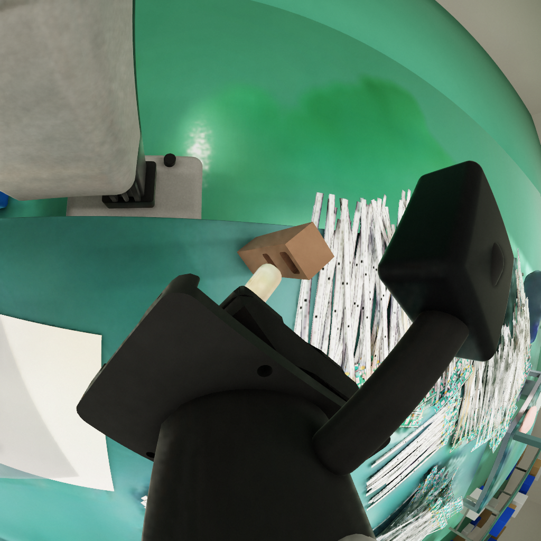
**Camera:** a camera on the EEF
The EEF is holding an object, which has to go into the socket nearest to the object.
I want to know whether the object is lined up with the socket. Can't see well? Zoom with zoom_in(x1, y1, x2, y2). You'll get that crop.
zoom_in(230, 220, 330, 320)
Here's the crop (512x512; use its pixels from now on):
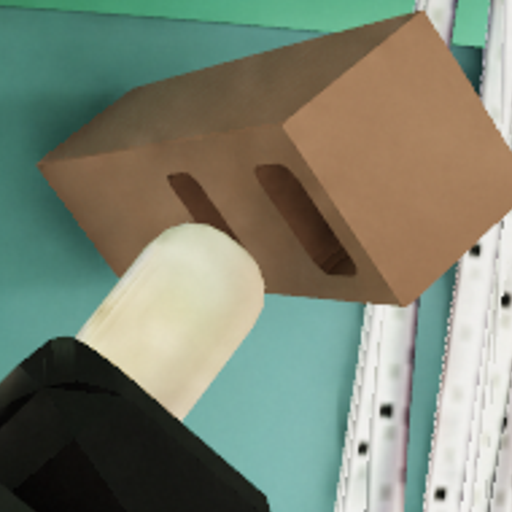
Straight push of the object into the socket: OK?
No. Tilt the object's tail end 11 deg up in the image and 3 deg closer to the camera, pivoting on its leading end. Twist it 13 deg clockwise, as seen from its tail end. Shift the object 4 mm down in the image and 4 mm farther from the camera. Then push it straight in.
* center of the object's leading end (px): (231, 245)
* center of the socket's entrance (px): (305, 220)
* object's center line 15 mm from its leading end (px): (161, 335)
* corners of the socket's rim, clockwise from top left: (247, 166), (286, 162), (364, 277), (322, 274)
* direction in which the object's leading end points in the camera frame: [0.60, -0.76, 0.24]
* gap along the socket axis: 11 mm
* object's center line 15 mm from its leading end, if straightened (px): (145, 318)
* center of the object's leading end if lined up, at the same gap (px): (243, 273)
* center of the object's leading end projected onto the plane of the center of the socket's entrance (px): (294, 192)
